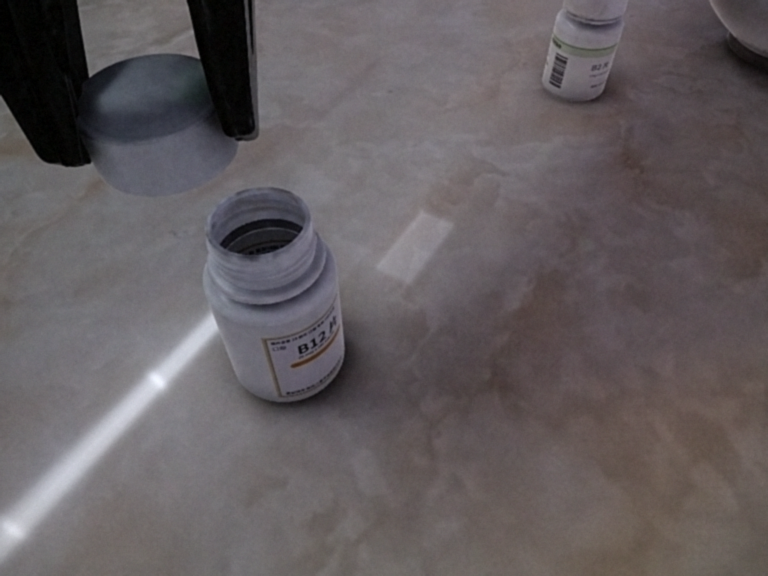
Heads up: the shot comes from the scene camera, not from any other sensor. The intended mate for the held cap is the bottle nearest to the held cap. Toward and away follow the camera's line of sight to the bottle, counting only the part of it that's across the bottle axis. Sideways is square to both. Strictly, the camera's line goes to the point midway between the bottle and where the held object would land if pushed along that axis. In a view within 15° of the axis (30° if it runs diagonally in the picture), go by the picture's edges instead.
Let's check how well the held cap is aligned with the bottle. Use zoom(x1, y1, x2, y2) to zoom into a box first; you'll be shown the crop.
zoom(0, 0, 430, 430)
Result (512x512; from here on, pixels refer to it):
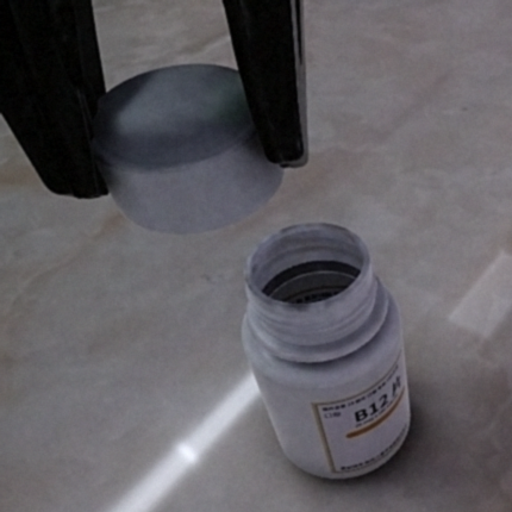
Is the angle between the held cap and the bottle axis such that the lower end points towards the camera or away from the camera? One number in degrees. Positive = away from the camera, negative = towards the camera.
3
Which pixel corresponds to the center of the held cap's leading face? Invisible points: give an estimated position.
(201, 176)
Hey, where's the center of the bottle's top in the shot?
(307, 262)
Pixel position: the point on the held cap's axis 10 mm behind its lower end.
(182, 126)
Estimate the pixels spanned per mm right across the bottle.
5.2
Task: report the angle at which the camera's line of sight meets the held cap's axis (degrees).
54
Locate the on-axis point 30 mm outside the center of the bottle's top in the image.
(275, 125)
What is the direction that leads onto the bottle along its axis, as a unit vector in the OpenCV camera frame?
[0.00, 0.64, 0.77]
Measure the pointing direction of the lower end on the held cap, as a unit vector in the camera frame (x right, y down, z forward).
[0.00, 0.60, 0.80]
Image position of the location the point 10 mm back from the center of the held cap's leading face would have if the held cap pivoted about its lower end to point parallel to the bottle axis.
(183, 124)
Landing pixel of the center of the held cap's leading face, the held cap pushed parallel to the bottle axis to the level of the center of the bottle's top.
(232, 264)
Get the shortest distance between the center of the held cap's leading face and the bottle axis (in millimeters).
14.5
